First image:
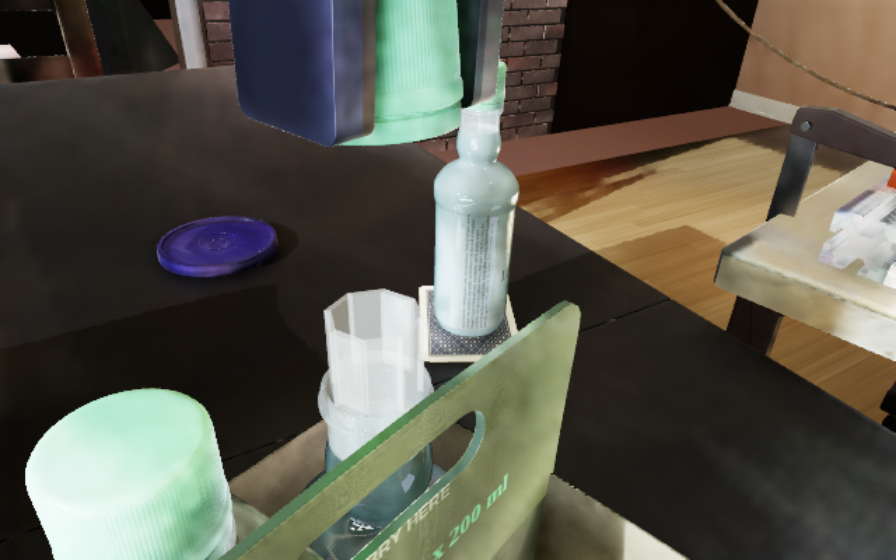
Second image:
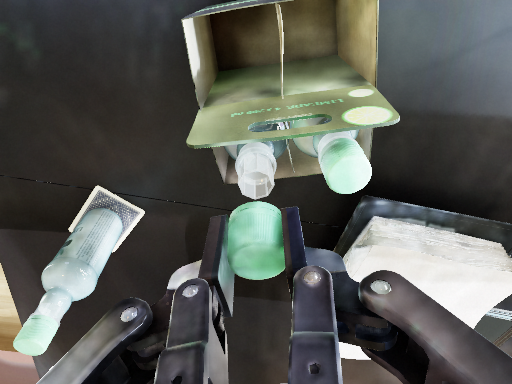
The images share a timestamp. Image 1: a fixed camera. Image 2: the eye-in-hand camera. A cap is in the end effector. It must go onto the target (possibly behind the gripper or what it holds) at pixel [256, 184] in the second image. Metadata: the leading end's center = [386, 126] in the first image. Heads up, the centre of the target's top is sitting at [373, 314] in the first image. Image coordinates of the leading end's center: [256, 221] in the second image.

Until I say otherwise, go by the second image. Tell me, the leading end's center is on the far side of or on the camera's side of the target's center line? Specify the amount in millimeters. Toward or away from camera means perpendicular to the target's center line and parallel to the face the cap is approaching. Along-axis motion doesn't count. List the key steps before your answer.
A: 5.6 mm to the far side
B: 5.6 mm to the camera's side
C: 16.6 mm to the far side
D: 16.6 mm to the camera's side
The second image: leading end at [256, 221], target at [256, 184]
The first image: leading end at [386, 126], target at [373, 314]
Let g be the gap along the axis, d the offset away from the second image's camera, and s the offset to the right in the second image
s ≈ -0.1 mm
In the second image it looks 16.8 mm out along the axis: 0.54 g + 0.84 d = 16.8
In the first image it looks 31.0 mm out along the axis: 0.84 g + 0.45 d - 0.32 s = 31.0
Solving: g = 39.9 mm, d = -5.6 mm
=> B
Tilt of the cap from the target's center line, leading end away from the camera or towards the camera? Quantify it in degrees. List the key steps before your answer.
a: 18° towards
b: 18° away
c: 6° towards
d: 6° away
Leading end at [256, 221]
20 mm back along its center line: [257, 257]
If it were straight, that would be at [257, 253]
The difference has a component of 3.8 px away from the camera
At about 1.8 px/mm, that's 3.8 / 1.8 = 2.1 mm
Its tail end leans asin(2.1 / 20) = 6° that way, so its leading end points towards the camera
=> c
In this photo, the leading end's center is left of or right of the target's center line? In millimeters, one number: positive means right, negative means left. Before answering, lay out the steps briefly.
Leading end at [256, 221], target at [256, 184]
Gap along the axis ≈ 40.0 mm
Pushed straight on, it lands at [255, 176]
Its miss has a component of 0.2 px left
Scale that way ≈ 1.79 px/mm
Offset = 0.2 / 1.79 = 0.1 mm
=> -0.1
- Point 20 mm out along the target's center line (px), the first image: [370, 225]
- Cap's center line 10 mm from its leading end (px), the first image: [380, 63]
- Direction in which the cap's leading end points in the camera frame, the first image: [0.06, 0.89, 0.44]
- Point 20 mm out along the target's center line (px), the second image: [256, 205]
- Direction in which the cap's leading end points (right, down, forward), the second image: [-0.03, -0.64, 0.77]
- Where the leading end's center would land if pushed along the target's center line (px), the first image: [391, 326]
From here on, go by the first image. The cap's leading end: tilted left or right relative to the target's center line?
Right
